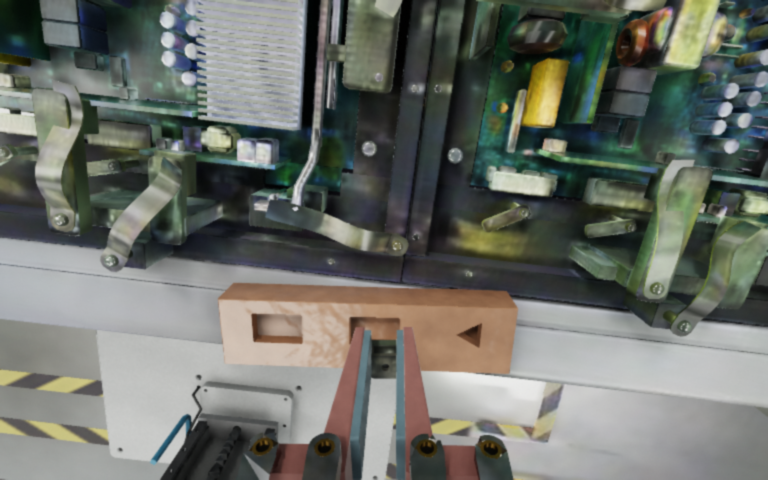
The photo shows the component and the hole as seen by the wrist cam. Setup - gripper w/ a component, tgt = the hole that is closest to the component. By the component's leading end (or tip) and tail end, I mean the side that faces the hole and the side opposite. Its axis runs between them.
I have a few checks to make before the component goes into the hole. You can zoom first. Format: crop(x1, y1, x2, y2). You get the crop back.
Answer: crop(320, 270, 450, 400)
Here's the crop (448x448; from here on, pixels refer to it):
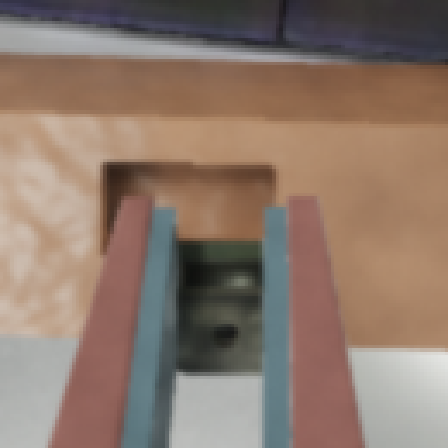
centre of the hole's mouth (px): (187, 214)
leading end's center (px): (209, 280)
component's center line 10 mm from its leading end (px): (206, 321)
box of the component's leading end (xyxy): [126, 240, 290, 320]
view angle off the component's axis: 32.5°
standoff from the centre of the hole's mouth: 31.4 mm
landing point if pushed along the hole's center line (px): (215, 174)
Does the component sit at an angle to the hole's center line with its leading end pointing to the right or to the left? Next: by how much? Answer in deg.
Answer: 0.5° right
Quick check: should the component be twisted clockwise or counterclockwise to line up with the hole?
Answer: clockwise
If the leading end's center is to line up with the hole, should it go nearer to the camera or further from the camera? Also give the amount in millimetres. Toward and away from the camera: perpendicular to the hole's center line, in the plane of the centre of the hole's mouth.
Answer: 7.8 mm further
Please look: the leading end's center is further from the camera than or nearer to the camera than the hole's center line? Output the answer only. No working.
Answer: nearer
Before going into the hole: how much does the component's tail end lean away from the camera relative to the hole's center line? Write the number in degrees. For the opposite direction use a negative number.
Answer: -0.3
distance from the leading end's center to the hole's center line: 8.8 mm
